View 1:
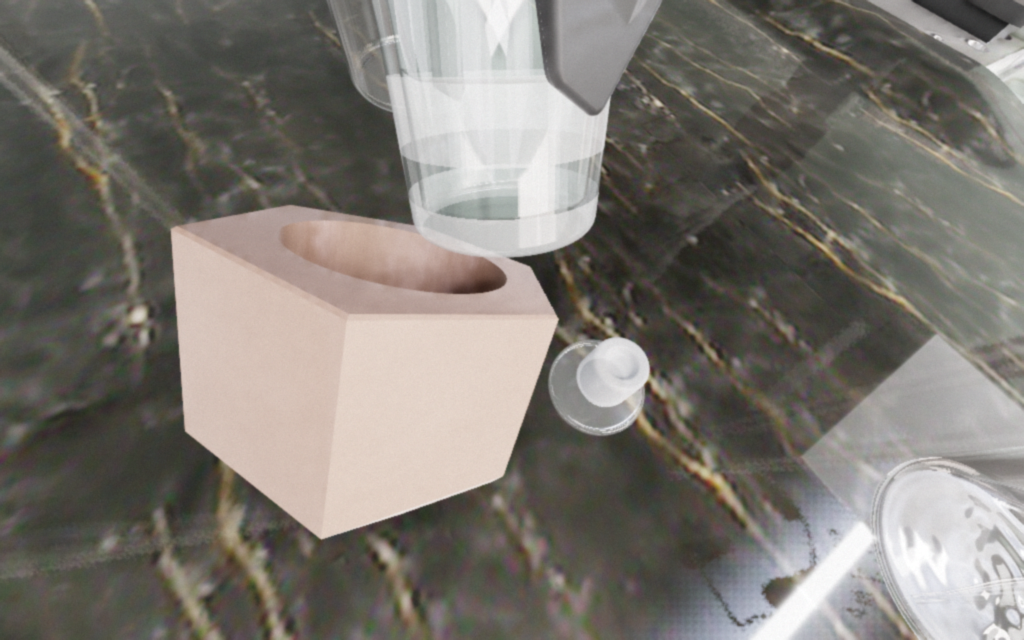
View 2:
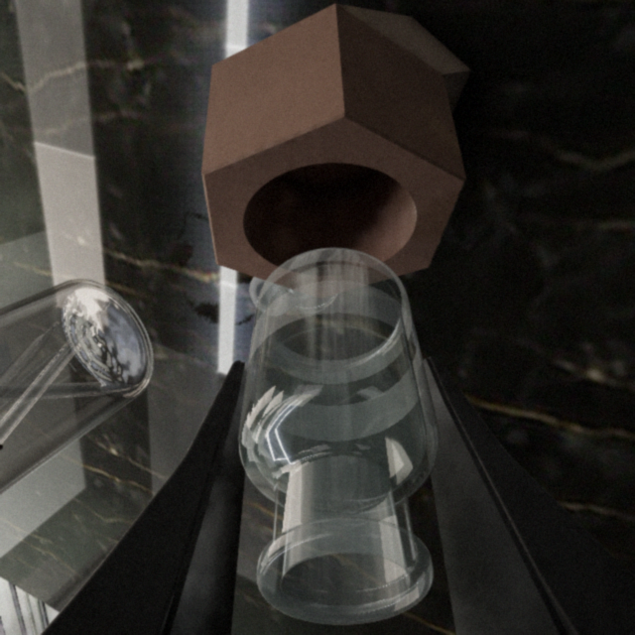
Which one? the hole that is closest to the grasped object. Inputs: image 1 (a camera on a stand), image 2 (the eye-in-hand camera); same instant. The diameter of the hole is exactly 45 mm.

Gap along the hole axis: 9.7 mm
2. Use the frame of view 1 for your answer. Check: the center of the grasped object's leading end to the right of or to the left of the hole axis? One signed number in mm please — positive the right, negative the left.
20.6
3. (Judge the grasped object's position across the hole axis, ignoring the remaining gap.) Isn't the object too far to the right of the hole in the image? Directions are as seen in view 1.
Yes
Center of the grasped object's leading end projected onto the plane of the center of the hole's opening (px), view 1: [495, 260]
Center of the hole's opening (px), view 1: [404, 252]
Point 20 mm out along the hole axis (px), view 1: [421, 151]
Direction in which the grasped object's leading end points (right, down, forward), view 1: [0.02, 0.81, 0.59]
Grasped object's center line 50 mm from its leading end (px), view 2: [338, 444]
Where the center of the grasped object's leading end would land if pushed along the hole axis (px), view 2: [330, 280]
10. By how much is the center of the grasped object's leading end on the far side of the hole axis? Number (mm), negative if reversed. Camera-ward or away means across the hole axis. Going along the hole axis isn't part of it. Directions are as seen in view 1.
14.4
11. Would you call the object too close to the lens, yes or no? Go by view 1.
No
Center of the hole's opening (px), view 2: [329, 227]
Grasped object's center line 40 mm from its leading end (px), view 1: [498, 13]
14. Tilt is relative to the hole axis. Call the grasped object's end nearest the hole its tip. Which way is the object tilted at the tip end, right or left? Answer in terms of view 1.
Right
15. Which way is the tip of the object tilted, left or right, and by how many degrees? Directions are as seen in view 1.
Right, 18 degrees
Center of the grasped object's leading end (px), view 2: [332, 308]
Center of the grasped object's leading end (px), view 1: [504, 223]
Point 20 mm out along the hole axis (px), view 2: [333, 291]
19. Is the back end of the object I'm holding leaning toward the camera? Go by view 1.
Yes.
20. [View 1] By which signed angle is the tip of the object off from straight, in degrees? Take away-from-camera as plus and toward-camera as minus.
+14°
